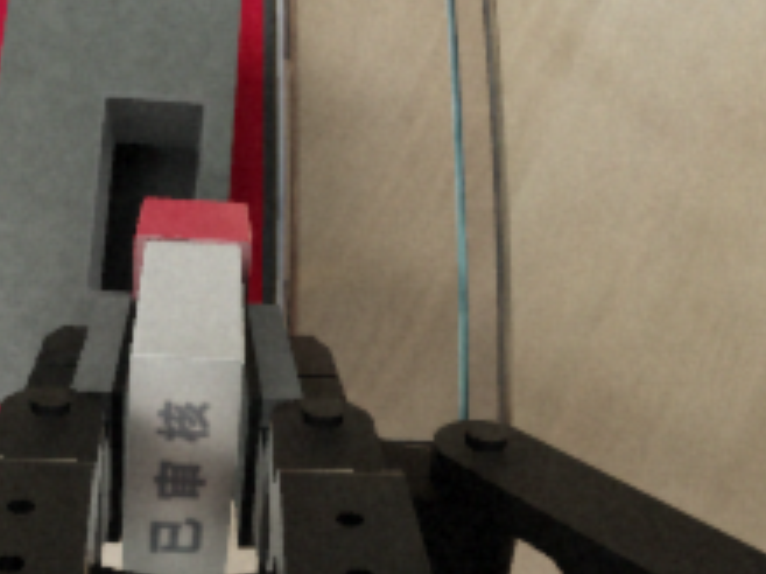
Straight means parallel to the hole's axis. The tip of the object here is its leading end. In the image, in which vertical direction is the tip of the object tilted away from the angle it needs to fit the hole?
Up
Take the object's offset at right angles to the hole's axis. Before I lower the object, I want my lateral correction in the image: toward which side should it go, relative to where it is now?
The left.
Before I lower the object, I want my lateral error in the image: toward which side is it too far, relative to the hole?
The right.
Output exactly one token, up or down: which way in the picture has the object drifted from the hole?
down
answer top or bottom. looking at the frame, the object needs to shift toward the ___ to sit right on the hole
top
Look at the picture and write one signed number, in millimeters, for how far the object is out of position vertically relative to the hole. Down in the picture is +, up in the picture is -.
+20.9 mm
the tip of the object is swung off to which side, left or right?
right
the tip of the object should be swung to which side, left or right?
left
